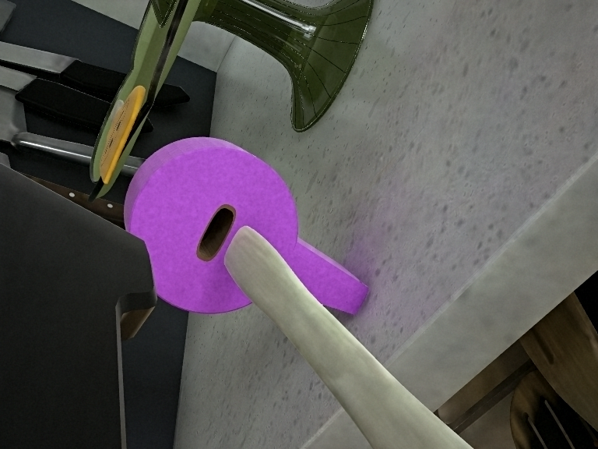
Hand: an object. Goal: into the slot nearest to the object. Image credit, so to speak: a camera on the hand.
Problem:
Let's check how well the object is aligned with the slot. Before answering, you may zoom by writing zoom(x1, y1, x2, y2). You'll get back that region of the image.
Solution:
zoom(180, 180, 310, 310)
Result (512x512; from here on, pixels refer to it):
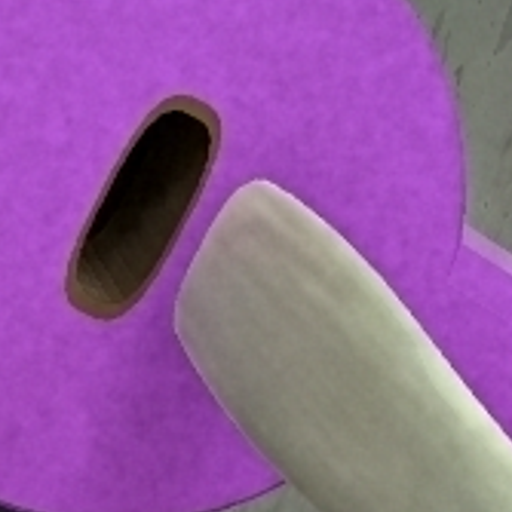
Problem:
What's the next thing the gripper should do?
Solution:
Tilt the object's tail end 3° to the left and 3° toward the top of the picture, pivoting on its leading end. Shift the object 4.6 mm to the left. Then guide it straight in.
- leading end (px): (218, 249)
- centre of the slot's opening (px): (143, 208)
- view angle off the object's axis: 22°
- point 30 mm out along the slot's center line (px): (194, 277)
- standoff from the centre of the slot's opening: 18.9 mm
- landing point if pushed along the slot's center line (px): (185, 207)
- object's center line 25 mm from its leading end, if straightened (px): (269, 313)
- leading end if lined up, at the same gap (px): (174, 250)
